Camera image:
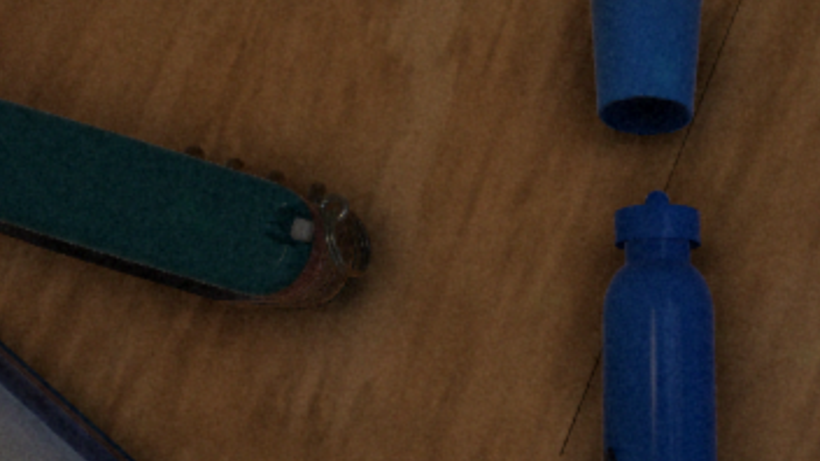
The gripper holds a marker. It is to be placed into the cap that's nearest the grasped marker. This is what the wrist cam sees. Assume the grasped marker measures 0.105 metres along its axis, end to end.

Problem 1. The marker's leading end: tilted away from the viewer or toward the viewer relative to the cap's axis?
toward
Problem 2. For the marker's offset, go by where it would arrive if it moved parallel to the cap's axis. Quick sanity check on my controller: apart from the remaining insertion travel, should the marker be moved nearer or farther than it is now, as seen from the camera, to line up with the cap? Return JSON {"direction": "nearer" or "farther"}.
{"direction": "farther"}
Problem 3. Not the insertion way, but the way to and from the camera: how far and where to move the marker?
6.7 mm farther from the camera
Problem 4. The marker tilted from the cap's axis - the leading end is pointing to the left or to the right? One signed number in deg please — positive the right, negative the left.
-1.0
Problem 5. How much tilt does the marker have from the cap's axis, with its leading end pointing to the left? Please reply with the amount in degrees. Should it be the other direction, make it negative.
1.0
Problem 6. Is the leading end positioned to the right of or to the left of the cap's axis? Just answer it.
right
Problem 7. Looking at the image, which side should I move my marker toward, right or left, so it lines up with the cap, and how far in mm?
Left, 1.9 mm
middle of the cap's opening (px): (645, 117)
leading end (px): (657, 190)
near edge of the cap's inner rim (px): (645, 97)
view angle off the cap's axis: 66.7°
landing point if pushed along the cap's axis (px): (657, 98)
